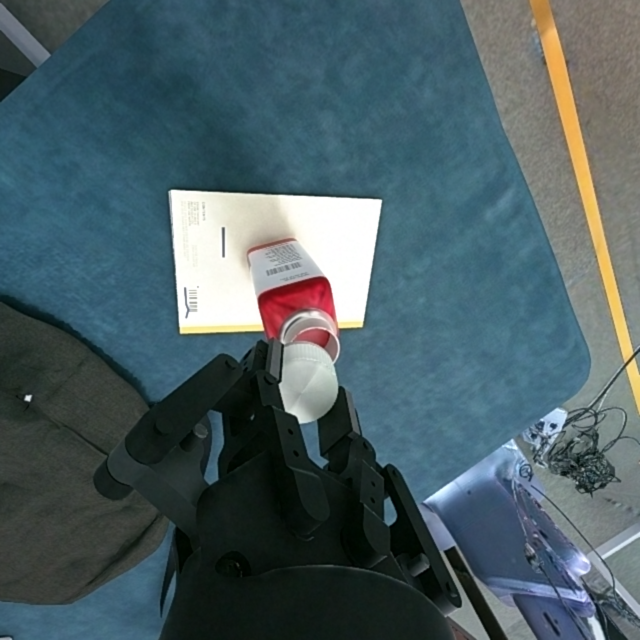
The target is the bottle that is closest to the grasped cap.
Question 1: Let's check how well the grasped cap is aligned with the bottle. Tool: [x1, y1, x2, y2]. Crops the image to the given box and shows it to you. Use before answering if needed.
[210, 270, 380, 440]
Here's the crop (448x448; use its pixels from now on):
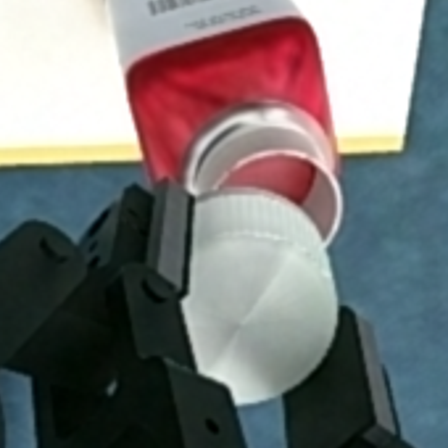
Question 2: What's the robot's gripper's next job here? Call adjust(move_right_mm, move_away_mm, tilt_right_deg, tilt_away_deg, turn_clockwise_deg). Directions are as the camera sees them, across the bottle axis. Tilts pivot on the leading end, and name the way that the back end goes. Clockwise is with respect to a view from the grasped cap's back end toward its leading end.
adjust(13.1, 5.4, 4, 5, 0)
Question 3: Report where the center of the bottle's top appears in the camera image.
(273, 215)
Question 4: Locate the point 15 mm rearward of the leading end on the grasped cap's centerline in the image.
(239, 310)
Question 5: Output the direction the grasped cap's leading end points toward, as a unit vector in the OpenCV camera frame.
[-0.13, -0.37, 0.92]
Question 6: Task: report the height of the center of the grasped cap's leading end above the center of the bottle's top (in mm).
24.6 mm
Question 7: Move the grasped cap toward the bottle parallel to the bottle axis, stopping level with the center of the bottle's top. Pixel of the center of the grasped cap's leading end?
(215, 217)
